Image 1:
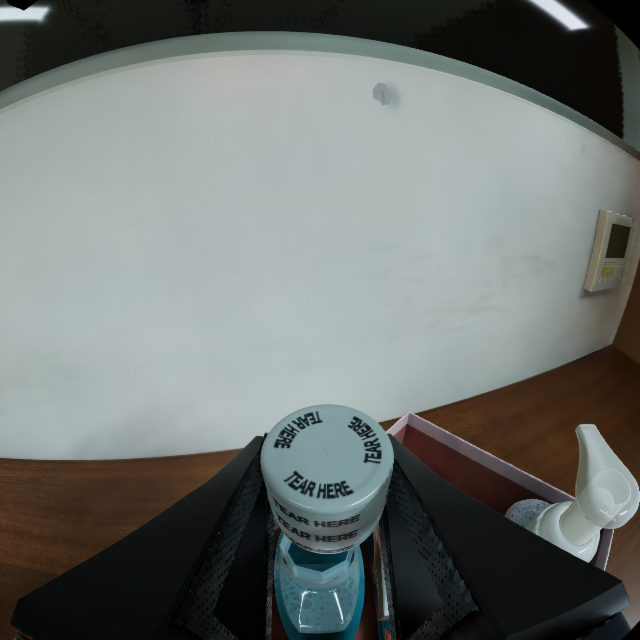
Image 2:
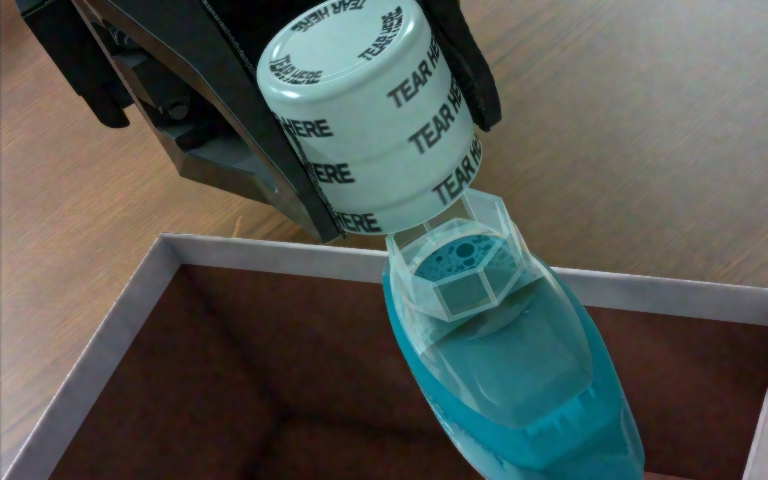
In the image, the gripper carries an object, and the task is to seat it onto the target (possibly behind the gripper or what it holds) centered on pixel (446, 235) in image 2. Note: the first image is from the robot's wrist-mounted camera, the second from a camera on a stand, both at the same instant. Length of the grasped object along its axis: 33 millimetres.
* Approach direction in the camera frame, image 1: [0.01, 0.89, 0.46]
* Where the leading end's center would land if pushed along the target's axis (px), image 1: (327, 534)
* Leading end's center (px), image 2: (403, 179)
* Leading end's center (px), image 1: (327, 507)
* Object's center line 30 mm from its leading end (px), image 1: (327, 456)
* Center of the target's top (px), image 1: (318, 542)
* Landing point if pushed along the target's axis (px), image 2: (438, 252)
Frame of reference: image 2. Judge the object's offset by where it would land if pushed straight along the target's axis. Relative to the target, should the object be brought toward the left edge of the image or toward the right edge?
It should be brought toward the right edge.
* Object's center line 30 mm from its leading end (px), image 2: (341, 50)
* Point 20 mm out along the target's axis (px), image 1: (317, 517)
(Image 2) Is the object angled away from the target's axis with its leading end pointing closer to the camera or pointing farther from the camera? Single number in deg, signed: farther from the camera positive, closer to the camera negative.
-6
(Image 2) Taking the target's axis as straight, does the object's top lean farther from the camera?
Yes
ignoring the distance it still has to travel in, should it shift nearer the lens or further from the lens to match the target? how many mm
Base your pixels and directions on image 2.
further from the lens, 3.5 mm
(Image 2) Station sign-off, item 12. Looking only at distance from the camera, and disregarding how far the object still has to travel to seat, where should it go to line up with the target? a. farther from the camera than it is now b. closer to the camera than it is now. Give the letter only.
a
